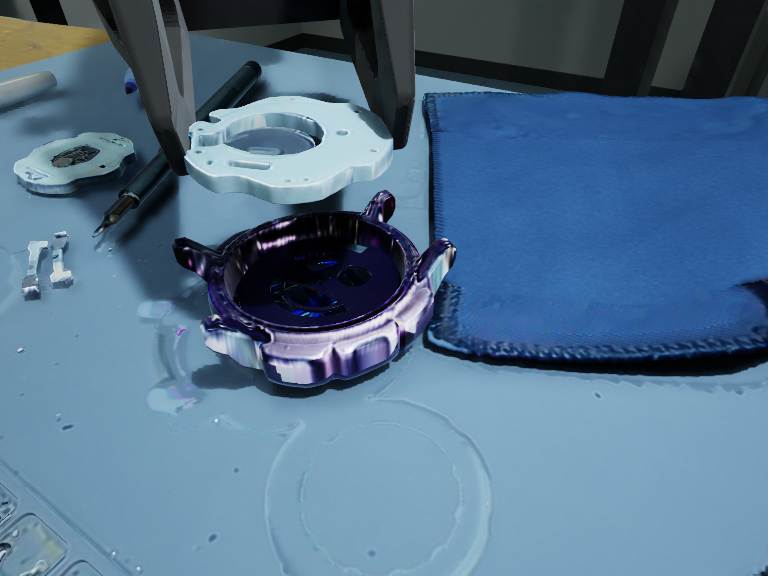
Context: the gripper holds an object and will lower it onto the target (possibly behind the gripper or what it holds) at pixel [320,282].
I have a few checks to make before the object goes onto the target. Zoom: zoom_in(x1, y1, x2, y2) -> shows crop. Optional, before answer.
zoom_in(130, 100, 500, 470)
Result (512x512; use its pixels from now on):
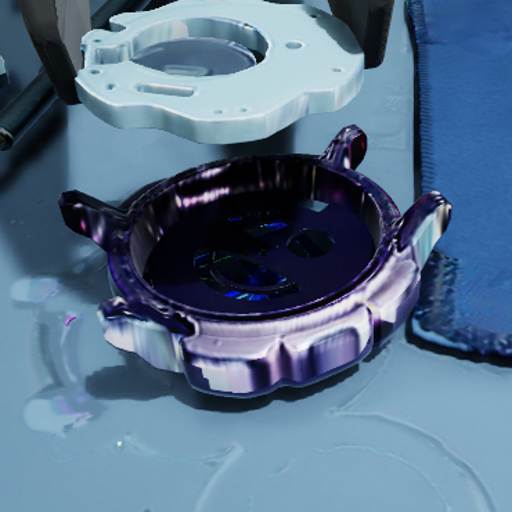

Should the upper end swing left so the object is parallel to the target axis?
Yes

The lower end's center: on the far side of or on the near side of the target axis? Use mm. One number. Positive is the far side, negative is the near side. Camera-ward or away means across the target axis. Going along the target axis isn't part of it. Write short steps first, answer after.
Lower end at (223, 69), target at (263, 252)
Gap along the axis ≈ 32.6 mm
Pushed straight on, it lands at (246, 249)
Its miss has a component of 5.0 px to the far side
Scale that way ≈ 3.66 px/mm
Offset = 5.0 / 3.66 = 1.4 mm
Final answer: 1.4

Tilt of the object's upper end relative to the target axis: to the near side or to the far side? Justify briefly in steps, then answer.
If it were straight, the object would be seen about 66° from end-on
It's seen about 64° from end-on
Its upper end leans 66 - 64 = 2° to the near side, so its lower end points to the far side
Final answer: Near side

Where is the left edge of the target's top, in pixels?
(148, 266)
